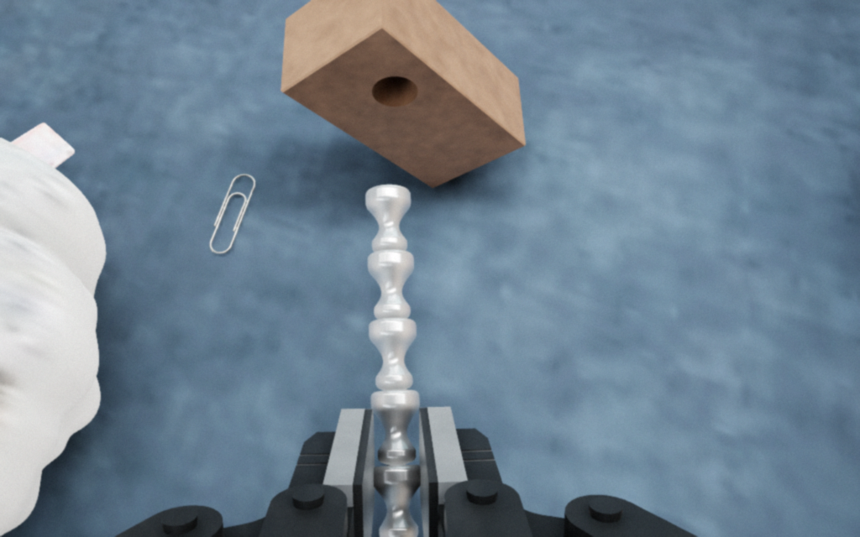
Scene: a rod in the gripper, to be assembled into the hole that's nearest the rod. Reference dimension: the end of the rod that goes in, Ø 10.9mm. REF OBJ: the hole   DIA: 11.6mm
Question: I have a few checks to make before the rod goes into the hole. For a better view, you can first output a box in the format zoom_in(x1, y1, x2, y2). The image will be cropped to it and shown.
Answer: zoom_in(200, 50, 560, 410)
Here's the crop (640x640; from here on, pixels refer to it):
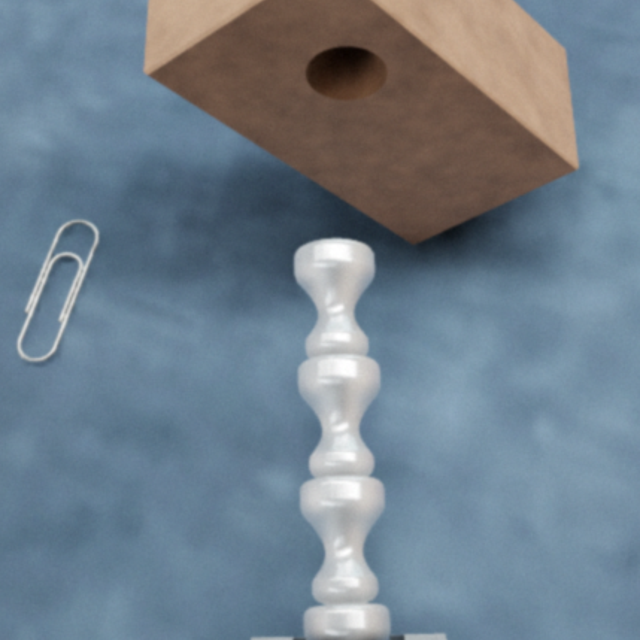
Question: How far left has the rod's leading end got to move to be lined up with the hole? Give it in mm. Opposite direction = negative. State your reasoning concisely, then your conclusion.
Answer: Leading end at x=334, y=250, hole at x=346, y=74
Gap along the axis ≈ 26.6 mm
Pushed straight in, it lands at x=332, y=94
Its miss has a component of 14.7 px left
Scale that way ≈ 6.95 px/mm
Offset = 14.7 / 6.95 = 2.1 mm
Answer: -2.1
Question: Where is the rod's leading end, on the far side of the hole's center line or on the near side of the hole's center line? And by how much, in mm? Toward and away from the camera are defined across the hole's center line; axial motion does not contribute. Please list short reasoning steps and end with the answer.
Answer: Leading end at x=334, y=250, hole at x=346, y=74
Gap along the axis ≈ 26.6 mm
Pushed straight in, it lands at x=332, y=94
Its miss has a component of 20.5 px to the far side
Scale that way ≈ 4.51 px/mm
Offset = 20.5 / 4.51 = 4.5 mm
Answer: Far side, 4.5 mm
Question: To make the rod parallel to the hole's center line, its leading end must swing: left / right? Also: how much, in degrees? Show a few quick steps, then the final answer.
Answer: Leading end at x=334, y=250
50 mm back along its center line: x=345, y=621
If it were straight, that would be at x=338, y=608
The difference has a component of 6.6 px right
At about 8.15 px/mm, that's 6.6 / 8.15 = 0.8 mm
Its rear end leans asin(0.8 / 50) = 1° that way, so its leading end points left
Answer: Right, 1 degree
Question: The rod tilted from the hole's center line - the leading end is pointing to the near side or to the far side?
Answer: Near side
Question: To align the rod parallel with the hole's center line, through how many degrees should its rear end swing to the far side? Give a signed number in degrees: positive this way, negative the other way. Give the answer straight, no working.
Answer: -11
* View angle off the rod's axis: 69 degrees
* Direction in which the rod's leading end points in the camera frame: [-0.04, -0.97, 0.25]
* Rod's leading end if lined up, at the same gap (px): x=349, y=232
